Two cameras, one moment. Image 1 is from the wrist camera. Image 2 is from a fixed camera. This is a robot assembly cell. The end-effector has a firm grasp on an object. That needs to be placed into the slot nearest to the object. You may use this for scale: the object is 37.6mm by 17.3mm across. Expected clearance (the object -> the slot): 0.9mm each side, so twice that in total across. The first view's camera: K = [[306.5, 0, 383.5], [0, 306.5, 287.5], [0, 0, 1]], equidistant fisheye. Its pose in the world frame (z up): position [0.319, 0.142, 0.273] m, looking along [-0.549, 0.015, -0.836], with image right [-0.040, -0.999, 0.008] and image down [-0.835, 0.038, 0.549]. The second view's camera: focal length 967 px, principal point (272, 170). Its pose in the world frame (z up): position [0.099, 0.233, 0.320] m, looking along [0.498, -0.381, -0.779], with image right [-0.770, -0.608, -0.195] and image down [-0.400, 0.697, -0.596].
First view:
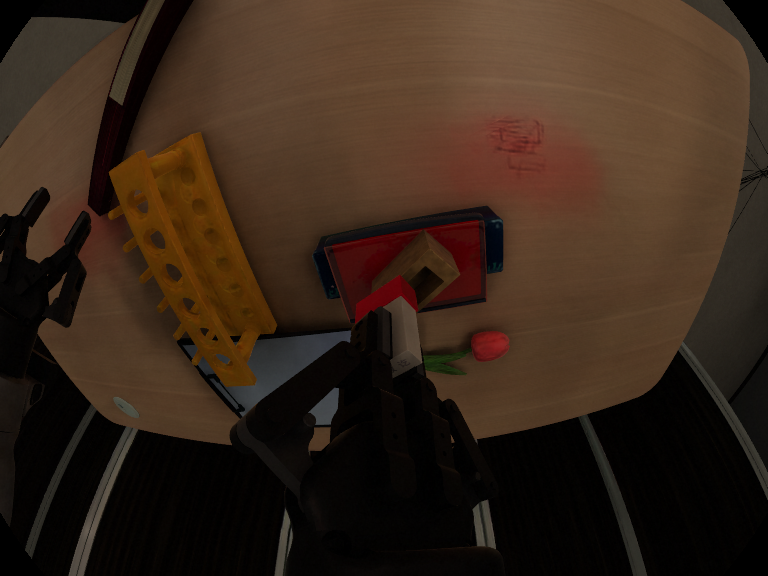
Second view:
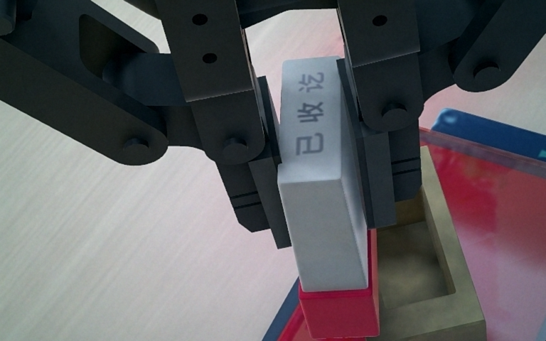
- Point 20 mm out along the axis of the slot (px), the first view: (418, 308)
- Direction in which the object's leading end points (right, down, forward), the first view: [-0.02, -0.57, 0.82]

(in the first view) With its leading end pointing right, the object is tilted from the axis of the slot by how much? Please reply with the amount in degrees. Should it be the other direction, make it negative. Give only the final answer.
-1

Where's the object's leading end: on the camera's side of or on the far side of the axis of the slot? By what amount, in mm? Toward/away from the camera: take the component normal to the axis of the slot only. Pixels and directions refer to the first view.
Camera's side, 4.7 mm

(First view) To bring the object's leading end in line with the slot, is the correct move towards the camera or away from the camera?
Away
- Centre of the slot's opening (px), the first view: (415, 291)
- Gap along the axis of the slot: 10.0 mm

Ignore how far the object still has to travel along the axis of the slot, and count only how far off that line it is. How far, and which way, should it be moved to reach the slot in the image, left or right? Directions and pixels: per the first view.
21.0 mm right

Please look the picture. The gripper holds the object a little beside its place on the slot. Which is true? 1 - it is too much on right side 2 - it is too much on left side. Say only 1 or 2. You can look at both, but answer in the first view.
2
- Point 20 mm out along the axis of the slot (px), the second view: (396, 198)
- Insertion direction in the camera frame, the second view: [0.19, 0.60, 0.78]
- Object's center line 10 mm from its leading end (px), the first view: (385, 306)
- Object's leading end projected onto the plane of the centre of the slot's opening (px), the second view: (349, 292)
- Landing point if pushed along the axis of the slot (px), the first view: (385, 289)

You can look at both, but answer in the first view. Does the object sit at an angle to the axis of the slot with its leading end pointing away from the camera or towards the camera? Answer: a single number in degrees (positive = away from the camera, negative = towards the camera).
-1

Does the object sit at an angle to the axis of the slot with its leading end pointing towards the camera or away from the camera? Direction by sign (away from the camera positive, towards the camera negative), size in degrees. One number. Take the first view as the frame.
-1
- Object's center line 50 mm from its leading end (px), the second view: (319, 157)
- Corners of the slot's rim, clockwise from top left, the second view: (355, 192), (420, 177), (456, 293), (385, 309)

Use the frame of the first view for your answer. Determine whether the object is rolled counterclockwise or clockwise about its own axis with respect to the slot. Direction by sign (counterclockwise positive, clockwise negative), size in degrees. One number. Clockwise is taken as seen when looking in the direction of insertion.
-11

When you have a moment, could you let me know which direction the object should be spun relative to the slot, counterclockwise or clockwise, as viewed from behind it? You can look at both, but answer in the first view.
Counterclockwise
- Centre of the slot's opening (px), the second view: (403, 240)
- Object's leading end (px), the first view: (385, 297)
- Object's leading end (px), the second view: (344, 273)
